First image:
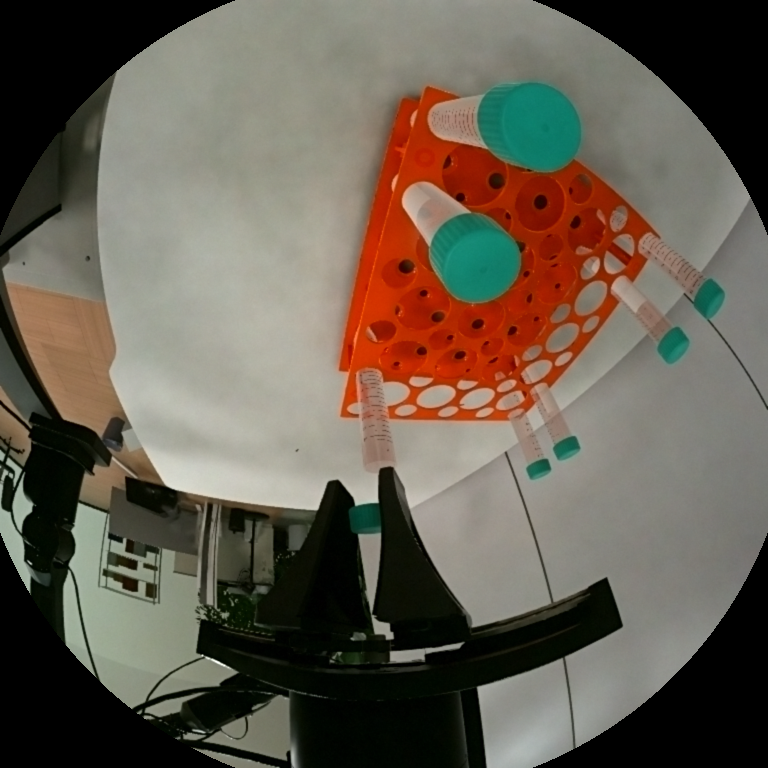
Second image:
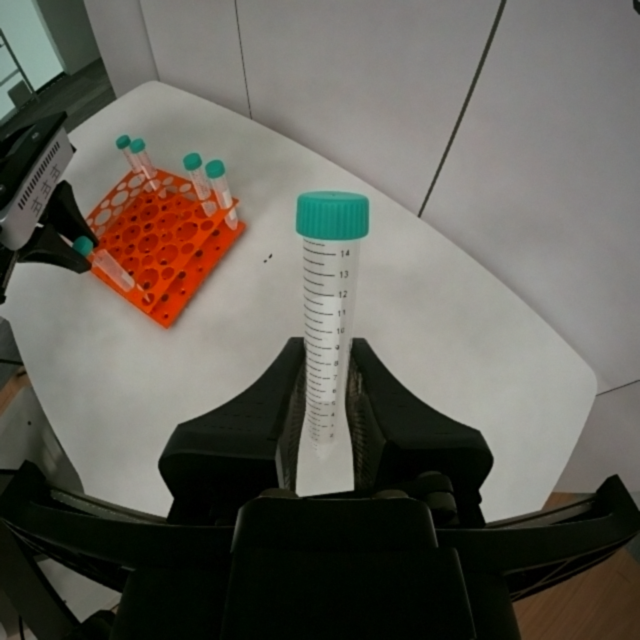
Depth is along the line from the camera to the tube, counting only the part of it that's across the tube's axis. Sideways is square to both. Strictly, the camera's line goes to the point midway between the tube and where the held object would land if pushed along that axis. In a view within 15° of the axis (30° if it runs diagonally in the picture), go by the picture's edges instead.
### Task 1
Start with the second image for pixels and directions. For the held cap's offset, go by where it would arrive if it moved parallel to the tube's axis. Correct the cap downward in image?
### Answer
No
